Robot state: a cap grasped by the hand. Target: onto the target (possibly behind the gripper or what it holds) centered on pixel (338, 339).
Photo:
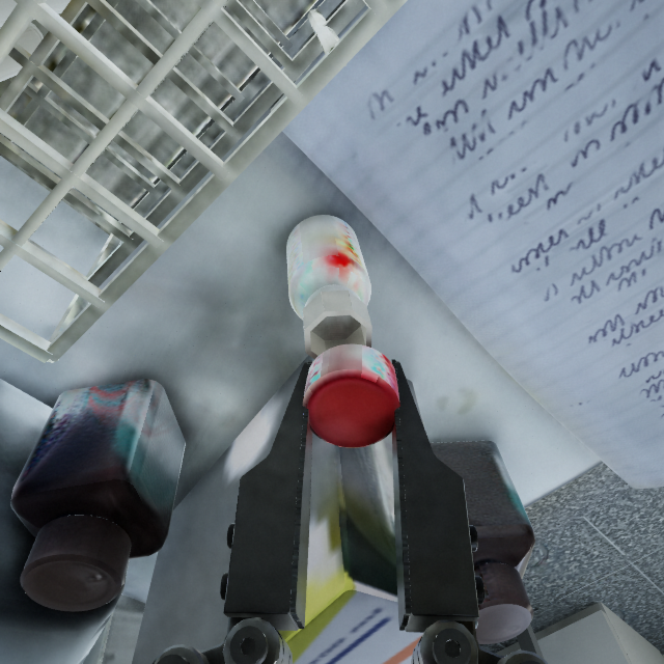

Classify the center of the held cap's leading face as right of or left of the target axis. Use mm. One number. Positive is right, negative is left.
1.5

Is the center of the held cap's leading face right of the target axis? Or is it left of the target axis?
right

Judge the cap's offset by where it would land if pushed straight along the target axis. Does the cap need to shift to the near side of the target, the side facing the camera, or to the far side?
near

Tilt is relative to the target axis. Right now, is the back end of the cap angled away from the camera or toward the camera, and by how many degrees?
Toward the camera, 6 degrees

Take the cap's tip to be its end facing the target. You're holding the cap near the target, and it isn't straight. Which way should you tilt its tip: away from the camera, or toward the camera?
toward

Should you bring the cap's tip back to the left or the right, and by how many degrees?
The left, 7°

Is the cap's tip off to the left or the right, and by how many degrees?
The right, 7°

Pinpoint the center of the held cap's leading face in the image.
[352, 381]

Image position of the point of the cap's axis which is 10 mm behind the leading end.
[351, 405]

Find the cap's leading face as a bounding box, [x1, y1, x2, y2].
[307, 342, 397, 417]

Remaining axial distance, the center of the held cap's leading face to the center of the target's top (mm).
4.6 mm

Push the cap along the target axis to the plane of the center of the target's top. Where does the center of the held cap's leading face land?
[350, 370]
